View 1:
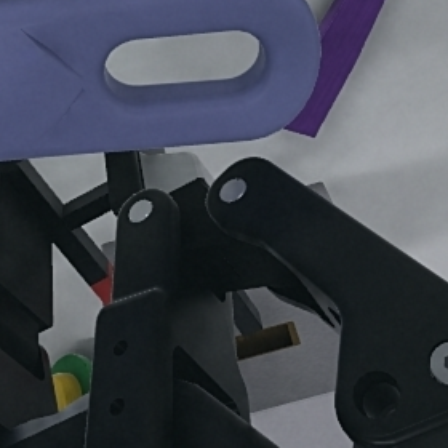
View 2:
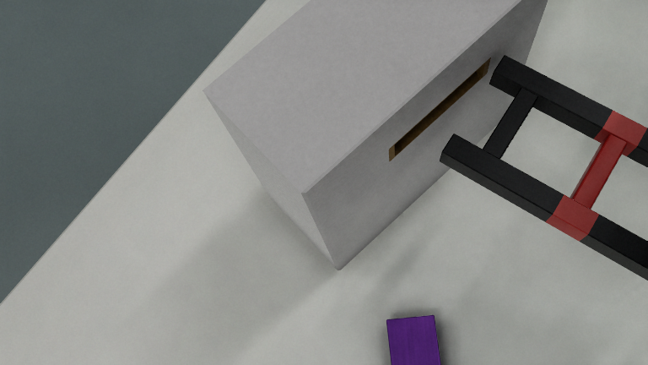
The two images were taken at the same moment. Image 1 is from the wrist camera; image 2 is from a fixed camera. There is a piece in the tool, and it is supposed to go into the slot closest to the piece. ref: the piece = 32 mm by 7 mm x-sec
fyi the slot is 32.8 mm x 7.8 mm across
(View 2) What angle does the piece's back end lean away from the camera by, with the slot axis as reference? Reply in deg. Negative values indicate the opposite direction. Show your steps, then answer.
If it were straight, the piece would be seen about 76° from end-on
It's seen about 84° from end-on
Its back end leans 84 - 76 = 8° away from the camera, so its leading end points toward the camera
Answer: 8
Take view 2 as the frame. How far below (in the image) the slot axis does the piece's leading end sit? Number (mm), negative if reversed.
-5.7
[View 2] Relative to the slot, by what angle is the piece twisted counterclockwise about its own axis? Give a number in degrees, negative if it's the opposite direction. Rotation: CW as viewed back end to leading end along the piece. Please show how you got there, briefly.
Across its leading end, its midline runs from (440, 156) to (502, 60)
Matched to the slot, that would run from (440, 157) to (502, 60)
So it's rolled about 1° clockwise
Answer: -1
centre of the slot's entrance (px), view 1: (235, 349)
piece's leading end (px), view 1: (211, 343)
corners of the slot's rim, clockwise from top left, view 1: (179, 353), (287, 323), (293, 344), (182, 375)
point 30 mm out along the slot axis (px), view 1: (209, 274)
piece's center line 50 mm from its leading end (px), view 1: (118, 223)
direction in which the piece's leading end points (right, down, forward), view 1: [0.51, 0.77, 0.38]
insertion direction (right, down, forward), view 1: [0.28, 0.84, 0.46]
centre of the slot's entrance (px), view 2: (439, 109)
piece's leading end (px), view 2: (471, 107)
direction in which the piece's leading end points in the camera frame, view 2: [-0.83, -0.51, 0.24]
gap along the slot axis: 5.6 mm
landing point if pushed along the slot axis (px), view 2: (455, 94)
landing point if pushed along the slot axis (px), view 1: (216, 356)
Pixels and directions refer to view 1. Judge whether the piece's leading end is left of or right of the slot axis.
left
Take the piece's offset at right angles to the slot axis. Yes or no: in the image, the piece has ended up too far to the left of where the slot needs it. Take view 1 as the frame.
Yes
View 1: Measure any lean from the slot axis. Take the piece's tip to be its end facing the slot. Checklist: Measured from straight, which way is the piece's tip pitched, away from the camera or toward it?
The tip is pitched 4° toward the camera.
